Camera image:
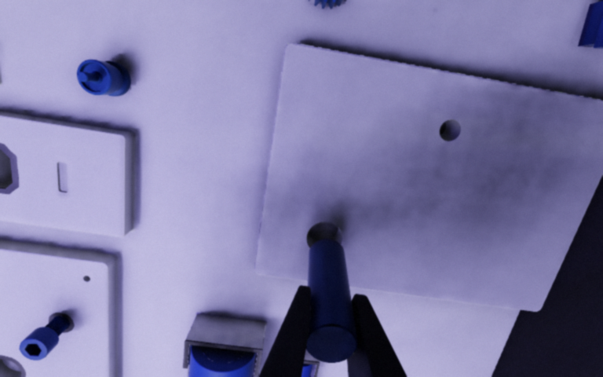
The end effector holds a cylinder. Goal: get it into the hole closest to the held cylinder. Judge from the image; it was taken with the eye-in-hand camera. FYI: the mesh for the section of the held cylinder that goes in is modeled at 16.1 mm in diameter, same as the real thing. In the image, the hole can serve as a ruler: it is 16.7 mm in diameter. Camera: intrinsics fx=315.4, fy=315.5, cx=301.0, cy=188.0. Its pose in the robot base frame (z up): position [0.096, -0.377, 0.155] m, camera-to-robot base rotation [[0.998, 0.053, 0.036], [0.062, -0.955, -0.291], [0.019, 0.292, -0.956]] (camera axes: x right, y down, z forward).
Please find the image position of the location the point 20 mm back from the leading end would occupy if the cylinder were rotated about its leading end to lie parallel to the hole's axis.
(331, 278)
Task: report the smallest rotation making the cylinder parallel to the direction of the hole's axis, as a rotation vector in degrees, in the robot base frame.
[-5, 3, 0]
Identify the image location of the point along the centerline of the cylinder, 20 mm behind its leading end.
(328, 282)
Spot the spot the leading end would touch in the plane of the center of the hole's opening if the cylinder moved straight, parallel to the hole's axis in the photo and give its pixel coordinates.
(324, 245)
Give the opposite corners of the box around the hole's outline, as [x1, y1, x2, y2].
[306, 222, 342, 254]
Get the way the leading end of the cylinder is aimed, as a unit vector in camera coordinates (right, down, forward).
[0.04, -0.37, 0.93]
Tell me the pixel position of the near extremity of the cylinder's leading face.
(323, 238)
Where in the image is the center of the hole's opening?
(324, 238)
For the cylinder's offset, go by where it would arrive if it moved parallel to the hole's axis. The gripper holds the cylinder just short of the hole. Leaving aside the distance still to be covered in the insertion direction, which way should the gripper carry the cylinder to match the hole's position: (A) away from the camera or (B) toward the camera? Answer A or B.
B
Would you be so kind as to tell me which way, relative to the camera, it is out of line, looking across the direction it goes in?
Away from the camera
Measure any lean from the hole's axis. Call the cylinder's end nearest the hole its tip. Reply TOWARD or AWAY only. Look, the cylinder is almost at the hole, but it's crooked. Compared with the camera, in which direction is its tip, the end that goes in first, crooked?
TOWARD
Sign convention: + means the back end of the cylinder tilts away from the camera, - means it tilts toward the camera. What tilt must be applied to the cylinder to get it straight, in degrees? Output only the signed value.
-4
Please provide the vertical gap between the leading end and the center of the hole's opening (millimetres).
8
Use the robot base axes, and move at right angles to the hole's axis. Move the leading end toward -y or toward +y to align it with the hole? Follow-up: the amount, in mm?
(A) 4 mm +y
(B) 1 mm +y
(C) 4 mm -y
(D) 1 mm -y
A
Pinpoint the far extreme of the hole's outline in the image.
(327, 254)
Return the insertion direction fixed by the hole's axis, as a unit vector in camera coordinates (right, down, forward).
[-0.02, -0.29, 0.96]
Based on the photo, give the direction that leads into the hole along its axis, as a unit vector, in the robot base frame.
[0.00, 0.00, -1.00]
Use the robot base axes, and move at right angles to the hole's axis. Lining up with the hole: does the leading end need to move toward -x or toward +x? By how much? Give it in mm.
0 mm
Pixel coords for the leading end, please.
(326, 253)
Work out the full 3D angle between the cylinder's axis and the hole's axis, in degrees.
6
